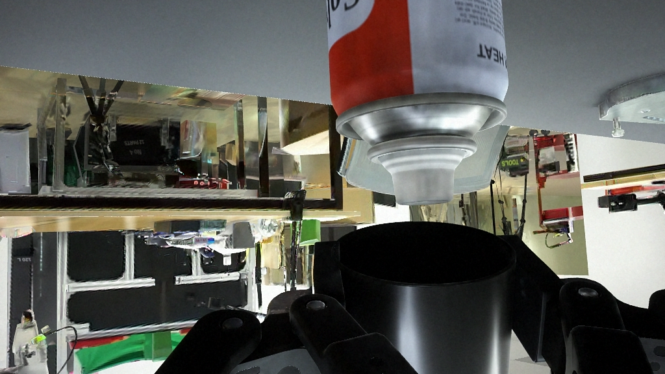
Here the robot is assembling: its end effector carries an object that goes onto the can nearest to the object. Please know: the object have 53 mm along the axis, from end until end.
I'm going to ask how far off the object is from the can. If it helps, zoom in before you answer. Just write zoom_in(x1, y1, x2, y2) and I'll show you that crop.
zoom_in(280, 114, 540, 374)
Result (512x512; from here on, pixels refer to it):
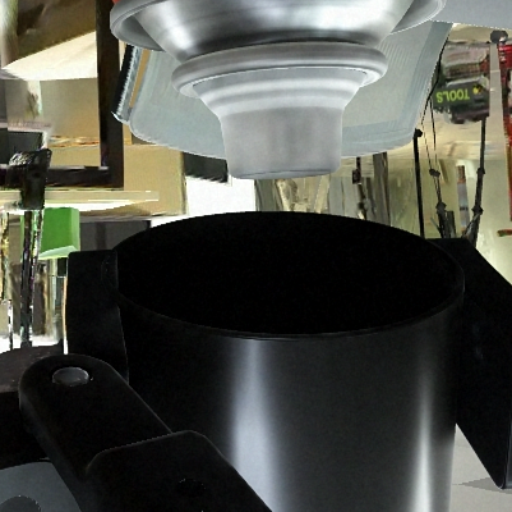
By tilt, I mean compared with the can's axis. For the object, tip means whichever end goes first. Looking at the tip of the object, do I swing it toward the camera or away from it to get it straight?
Away
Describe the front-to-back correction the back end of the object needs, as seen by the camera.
Leaning toward the camera
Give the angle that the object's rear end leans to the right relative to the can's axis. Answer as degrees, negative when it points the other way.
-3.8
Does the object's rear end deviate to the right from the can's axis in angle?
No
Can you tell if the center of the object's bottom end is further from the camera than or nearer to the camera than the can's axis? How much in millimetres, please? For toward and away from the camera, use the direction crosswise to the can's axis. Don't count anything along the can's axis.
Hard to tell from this view: probably between 6 mm nearer and 5 mm further. I'd look again from closer, or from another side.
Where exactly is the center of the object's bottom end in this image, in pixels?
(277, 263)
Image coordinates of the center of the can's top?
(285, 175)
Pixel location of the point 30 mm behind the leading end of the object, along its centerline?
(276, 446)
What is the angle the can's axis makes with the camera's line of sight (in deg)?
85.8°
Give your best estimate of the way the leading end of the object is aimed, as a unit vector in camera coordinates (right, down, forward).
[-0.03, -0.97, -0.23]
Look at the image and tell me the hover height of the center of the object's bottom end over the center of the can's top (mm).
13 mm
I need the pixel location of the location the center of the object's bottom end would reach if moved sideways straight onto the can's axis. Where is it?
(290, 262)
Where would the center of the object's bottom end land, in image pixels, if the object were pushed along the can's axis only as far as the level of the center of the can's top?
(272, 175)
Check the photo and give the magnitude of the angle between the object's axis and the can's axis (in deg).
20.0°
